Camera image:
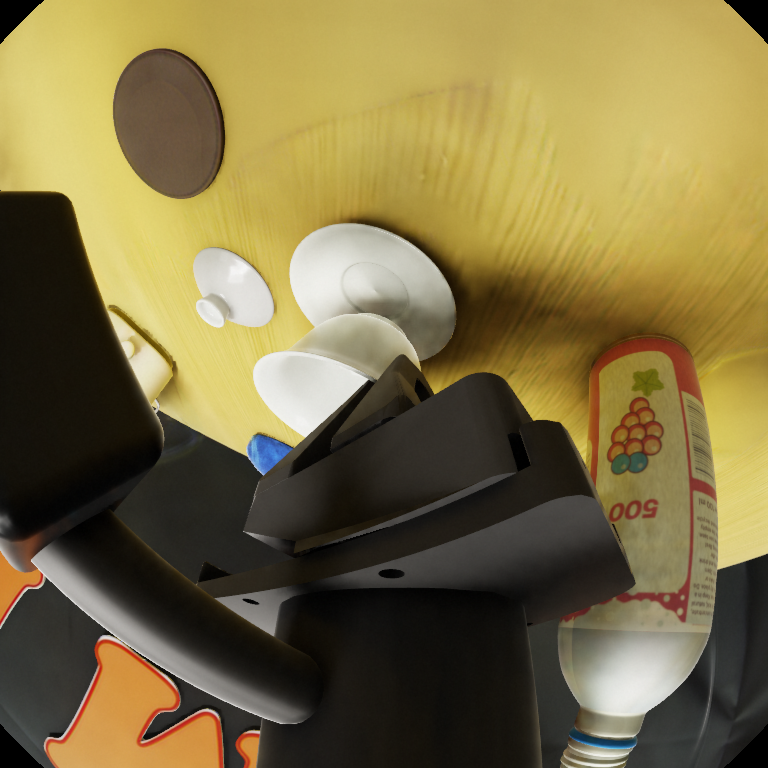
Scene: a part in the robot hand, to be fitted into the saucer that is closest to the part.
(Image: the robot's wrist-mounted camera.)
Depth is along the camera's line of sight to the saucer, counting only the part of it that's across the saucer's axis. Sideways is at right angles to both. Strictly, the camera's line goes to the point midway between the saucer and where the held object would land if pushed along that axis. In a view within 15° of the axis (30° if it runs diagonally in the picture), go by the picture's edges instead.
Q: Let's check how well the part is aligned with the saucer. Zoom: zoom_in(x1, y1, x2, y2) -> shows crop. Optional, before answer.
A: zoom_in(200, 200, 530, 530)
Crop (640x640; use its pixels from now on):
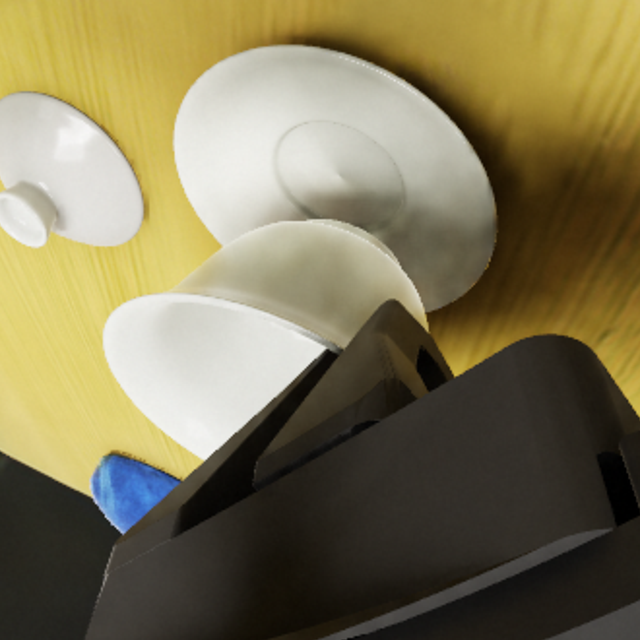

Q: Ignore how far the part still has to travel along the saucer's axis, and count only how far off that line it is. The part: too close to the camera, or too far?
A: Too far

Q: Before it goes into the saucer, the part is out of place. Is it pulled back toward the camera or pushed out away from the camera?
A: Pushed out
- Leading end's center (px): (342, 268)
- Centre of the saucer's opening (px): (323, 201)
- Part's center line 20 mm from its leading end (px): (315, 322)
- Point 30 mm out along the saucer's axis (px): (275, 281)
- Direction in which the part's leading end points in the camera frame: [0.34, -0.77, 0.54]
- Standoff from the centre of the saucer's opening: 5.8 mm
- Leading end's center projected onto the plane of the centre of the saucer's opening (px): (349, 254)
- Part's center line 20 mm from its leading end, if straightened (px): (314, 321)
